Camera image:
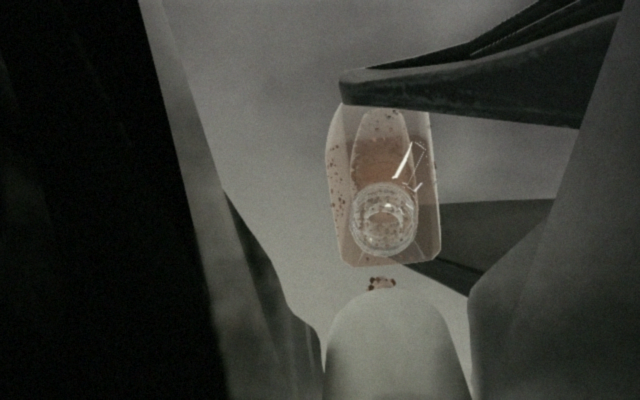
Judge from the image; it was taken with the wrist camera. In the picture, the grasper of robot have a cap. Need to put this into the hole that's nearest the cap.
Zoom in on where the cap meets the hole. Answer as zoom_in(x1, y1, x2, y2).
zoom_in(200, 120, 480, 400)
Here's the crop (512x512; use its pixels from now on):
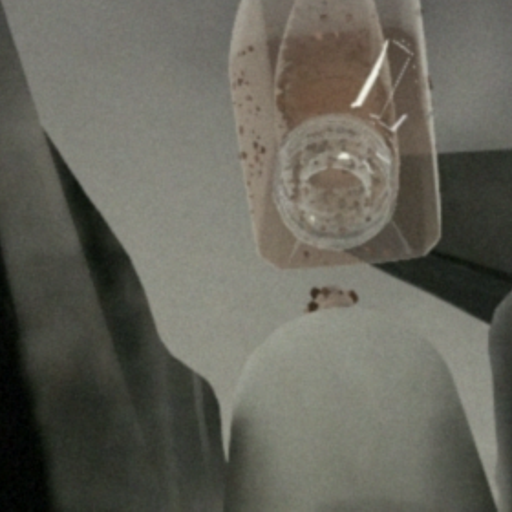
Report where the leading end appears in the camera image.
[331, 305]
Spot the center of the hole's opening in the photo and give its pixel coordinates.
[333, 200]
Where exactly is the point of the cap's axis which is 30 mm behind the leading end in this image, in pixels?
[348, 450]
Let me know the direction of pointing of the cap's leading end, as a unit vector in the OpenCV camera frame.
[0.04, -0.19, 0.98]
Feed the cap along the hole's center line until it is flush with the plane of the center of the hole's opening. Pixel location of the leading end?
[338, 217]
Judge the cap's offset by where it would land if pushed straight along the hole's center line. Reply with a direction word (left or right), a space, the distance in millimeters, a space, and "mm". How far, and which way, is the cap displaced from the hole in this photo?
right 1 mm
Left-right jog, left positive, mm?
1 mm
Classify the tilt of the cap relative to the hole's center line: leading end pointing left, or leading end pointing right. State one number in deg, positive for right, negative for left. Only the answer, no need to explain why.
-3
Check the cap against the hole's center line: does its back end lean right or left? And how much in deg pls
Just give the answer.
right, 3°
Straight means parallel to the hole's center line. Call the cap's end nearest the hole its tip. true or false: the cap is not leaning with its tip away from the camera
false
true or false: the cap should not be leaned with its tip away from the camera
true
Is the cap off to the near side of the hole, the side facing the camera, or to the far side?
far
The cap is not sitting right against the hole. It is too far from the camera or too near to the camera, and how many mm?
Too far from the camera, by 2 mm.
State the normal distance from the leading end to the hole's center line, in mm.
2 mm
